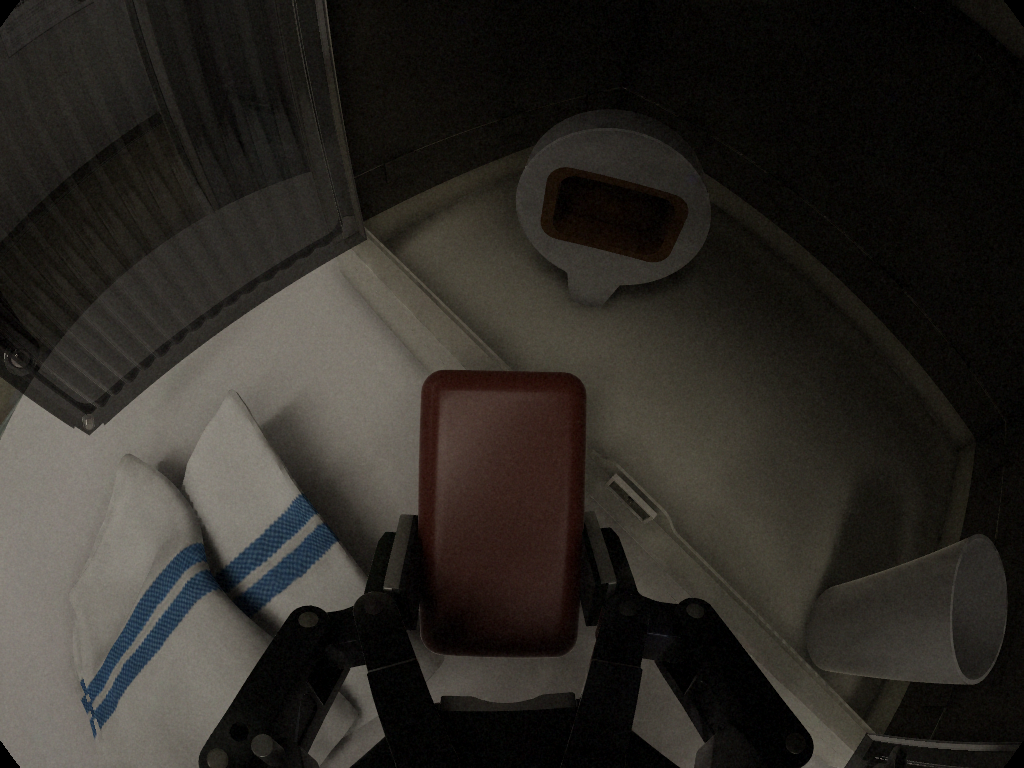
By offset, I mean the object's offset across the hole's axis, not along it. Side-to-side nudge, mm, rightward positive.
30.2 mm
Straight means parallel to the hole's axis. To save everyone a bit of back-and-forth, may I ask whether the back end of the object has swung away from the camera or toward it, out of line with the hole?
Away
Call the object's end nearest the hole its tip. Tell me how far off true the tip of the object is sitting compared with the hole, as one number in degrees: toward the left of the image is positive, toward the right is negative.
12°
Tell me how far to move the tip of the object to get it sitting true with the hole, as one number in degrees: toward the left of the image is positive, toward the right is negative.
-12°
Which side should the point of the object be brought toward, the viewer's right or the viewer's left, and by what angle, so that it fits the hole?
The viewer's right, 12°
